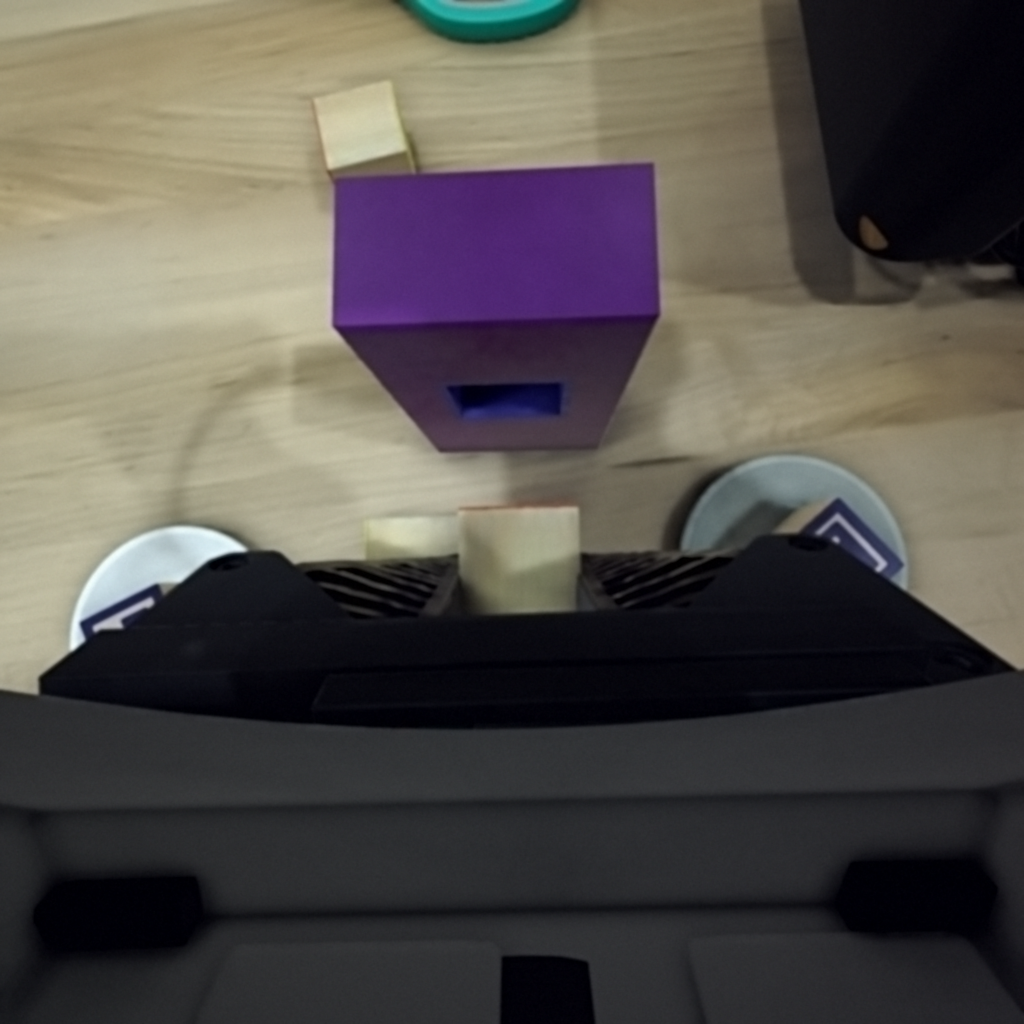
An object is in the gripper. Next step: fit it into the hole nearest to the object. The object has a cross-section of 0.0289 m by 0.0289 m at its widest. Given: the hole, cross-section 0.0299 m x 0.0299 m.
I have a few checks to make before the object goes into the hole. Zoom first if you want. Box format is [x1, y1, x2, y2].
[310, 330, 670, 690]
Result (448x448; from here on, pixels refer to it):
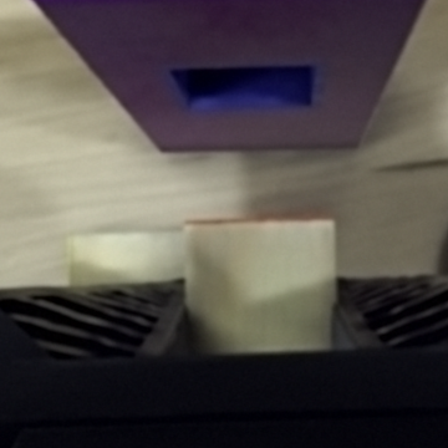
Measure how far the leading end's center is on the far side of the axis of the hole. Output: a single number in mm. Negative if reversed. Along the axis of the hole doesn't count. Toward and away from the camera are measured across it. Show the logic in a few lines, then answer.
Leading end at [258, 224], hole at [246, 89]
Gap along the axis ≈ 30.7 mm
Pushed straight in, it lands at [257, 84]
Its miss has a component of 4.6 px towards the camera
Scale that way ≈ 1.38 px/mm
Offset = 4.6 / 1.38 = 3.3 mm
Answer: -3.3
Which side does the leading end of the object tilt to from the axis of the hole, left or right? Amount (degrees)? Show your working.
Leading end at [258, 224]
20 mm back along its center line: [261, 319]
If it were straight, that would be at [260, 319]
The difference has a component of 1.4 px right
At about 4.75 px/mm, that's 1.4 / 4.75 = 0.3 mm
Its back end leans asin(0.3 / 20) = 1° that way, so its leading end points left
Answer: left, 1 degree
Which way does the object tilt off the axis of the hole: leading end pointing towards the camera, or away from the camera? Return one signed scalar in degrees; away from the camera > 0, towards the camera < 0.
-1
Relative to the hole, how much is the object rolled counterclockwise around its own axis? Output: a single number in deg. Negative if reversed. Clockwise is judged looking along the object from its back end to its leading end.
-2
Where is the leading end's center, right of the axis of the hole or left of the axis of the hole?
right
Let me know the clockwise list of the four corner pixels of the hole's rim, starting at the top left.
[169, 69], [317, 65], [311, 106], [189, 109]
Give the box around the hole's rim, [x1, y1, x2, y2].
[169, 65, 317, 109]
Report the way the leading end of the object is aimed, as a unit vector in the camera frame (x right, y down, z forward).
[-0.03, -1.00, 0.09]
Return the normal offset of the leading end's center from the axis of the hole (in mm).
4.0 mm
